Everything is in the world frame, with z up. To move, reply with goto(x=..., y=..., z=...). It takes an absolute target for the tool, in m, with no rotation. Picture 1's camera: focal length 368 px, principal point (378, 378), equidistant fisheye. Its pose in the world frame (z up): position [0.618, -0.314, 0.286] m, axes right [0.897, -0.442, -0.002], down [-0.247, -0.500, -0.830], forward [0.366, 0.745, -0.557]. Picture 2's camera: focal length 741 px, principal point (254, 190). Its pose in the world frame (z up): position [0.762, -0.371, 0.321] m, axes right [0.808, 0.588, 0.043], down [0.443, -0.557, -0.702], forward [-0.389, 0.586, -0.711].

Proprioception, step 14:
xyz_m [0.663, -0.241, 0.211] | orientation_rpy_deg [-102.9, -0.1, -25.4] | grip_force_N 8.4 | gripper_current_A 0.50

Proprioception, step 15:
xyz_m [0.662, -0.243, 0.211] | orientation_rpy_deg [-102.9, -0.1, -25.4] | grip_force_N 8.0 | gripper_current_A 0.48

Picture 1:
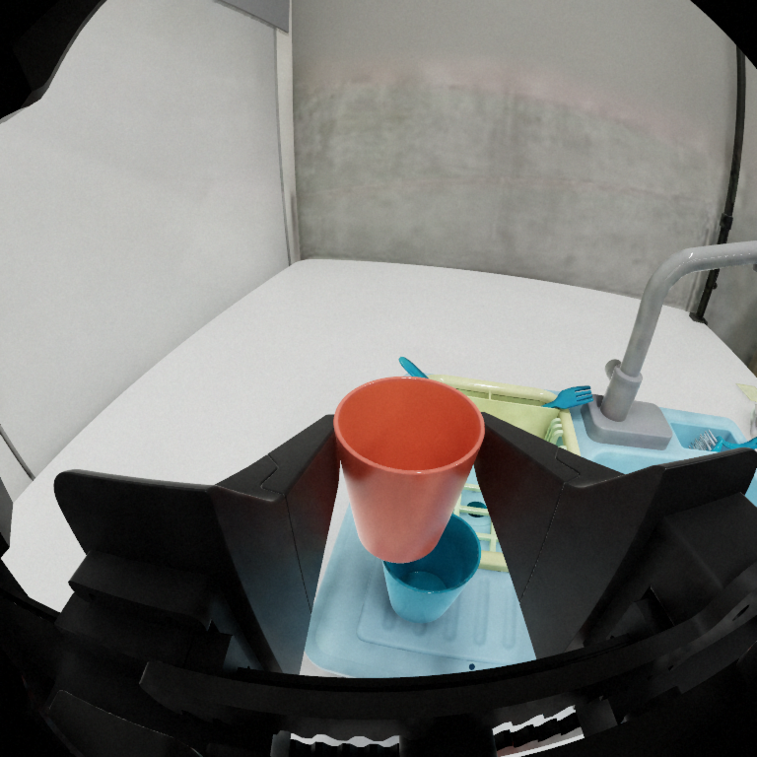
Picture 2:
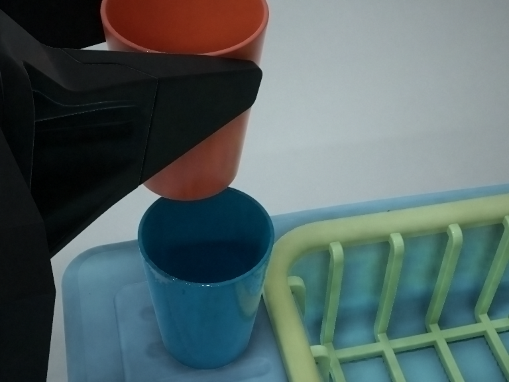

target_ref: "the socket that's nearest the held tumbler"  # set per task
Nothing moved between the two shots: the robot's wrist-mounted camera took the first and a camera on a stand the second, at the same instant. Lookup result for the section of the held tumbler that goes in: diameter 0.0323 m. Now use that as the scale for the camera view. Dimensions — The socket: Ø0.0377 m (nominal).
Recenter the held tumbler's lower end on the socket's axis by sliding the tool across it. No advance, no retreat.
goto(x=0.674, y=-0.249, z=0.211)

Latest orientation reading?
[-102.9, -0.1, -25.4]

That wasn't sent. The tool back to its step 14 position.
goto(x=0.663, y=-0.241, z=0.211)
